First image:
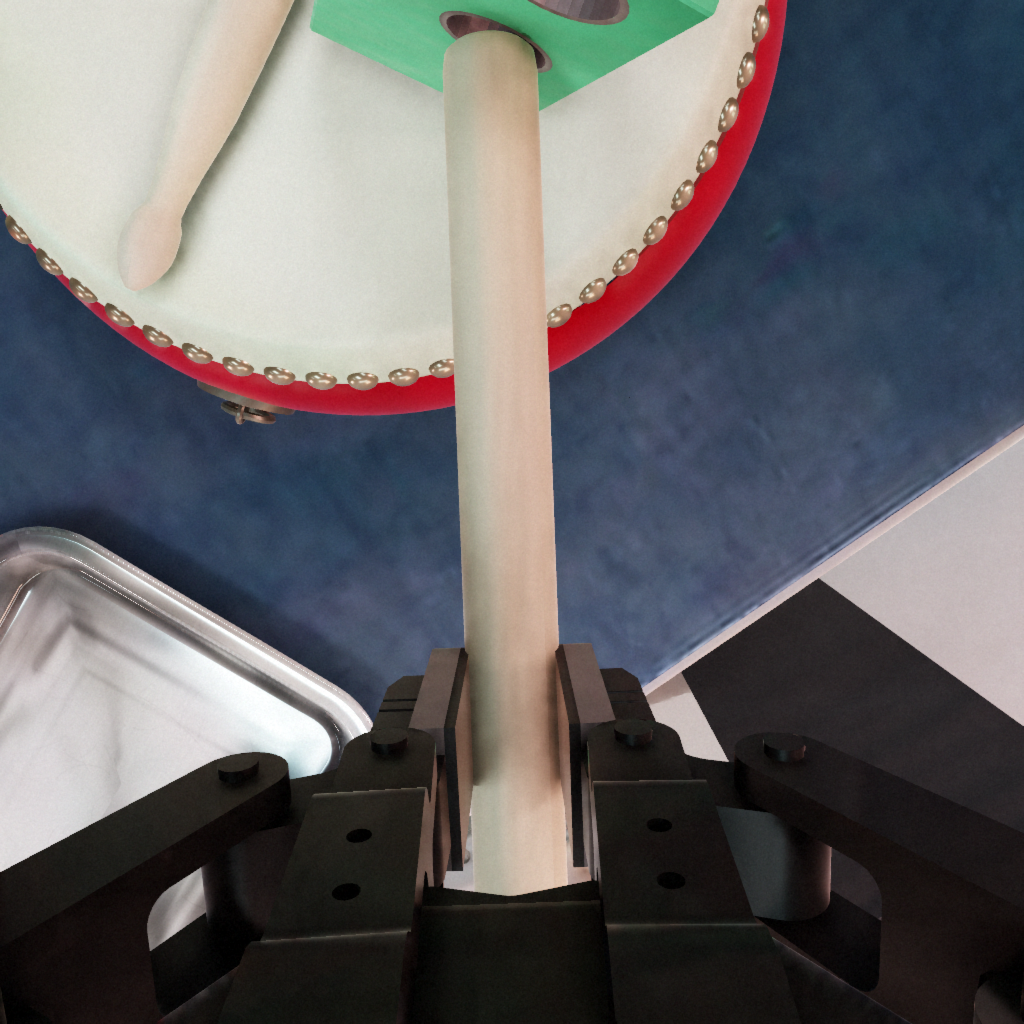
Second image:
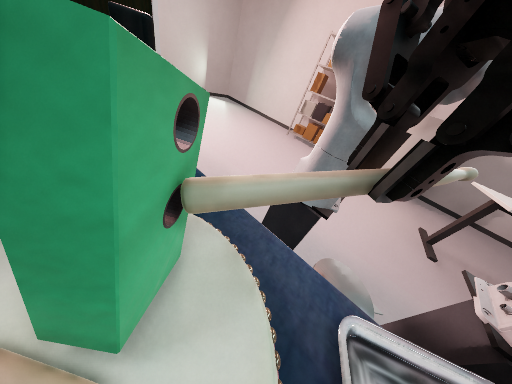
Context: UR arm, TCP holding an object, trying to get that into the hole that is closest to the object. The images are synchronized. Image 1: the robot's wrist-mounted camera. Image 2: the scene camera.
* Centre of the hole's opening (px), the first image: [496, 43]
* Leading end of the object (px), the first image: [489, 45]
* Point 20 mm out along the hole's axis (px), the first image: [458, 151]
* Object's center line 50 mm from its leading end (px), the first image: [500, 332]
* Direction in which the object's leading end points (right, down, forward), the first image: [-0.04, -1.00, -0.01]
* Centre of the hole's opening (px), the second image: [176, 205]
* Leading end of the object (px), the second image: [182, 196]
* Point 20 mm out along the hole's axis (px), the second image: [217, 217]
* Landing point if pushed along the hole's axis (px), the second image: [176, 194]
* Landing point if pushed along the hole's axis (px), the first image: [494, 28]

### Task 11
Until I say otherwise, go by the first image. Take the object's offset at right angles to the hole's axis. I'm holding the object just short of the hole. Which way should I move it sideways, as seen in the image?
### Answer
Right.

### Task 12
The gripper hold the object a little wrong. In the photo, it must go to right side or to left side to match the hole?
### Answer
Right side

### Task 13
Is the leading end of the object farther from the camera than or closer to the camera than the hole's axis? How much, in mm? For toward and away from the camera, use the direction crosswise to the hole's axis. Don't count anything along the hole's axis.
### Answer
Closer, 7.0 mm

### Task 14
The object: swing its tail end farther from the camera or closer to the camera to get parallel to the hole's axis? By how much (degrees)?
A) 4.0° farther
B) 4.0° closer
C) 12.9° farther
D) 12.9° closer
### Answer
C

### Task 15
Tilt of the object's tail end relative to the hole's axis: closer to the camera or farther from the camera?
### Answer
Closer

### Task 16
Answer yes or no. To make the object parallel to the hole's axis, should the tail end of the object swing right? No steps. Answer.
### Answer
No

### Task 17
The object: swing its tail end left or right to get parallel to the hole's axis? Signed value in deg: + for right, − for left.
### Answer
-20.9

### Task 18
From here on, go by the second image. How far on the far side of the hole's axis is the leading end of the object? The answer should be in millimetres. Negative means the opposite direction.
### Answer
-5.4

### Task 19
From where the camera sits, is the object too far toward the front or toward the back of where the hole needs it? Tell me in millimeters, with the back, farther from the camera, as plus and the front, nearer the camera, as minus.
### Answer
-5.4 mm
